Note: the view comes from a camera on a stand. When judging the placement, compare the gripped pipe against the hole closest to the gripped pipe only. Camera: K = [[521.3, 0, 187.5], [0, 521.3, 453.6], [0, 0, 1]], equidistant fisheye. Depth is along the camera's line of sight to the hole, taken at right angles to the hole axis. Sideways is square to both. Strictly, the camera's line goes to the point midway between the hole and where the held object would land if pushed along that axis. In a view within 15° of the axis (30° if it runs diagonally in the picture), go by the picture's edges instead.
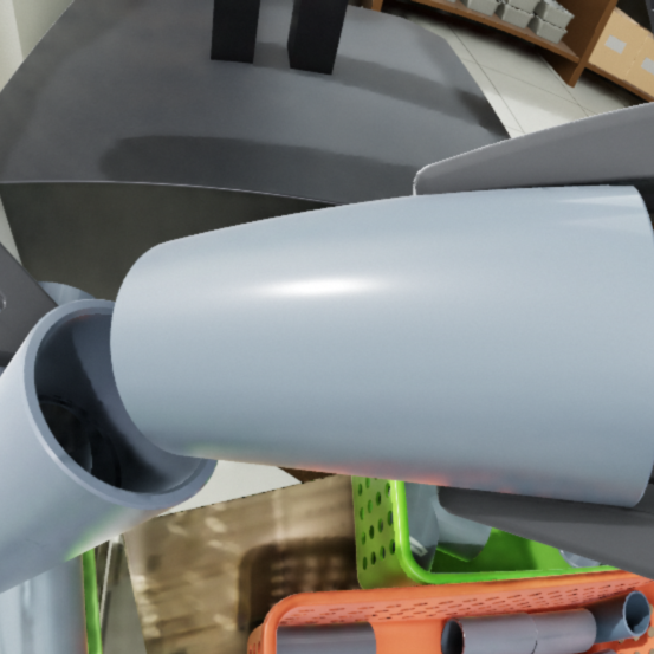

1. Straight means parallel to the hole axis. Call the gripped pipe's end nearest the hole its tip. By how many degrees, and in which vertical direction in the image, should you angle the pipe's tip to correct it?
27° down
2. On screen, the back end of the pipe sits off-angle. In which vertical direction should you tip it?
Up
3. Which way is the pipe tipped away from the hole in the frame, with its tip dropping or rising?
rising
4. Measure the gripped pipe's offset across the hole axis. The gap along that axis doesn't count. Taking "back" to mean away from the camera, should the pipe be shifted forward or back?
forward
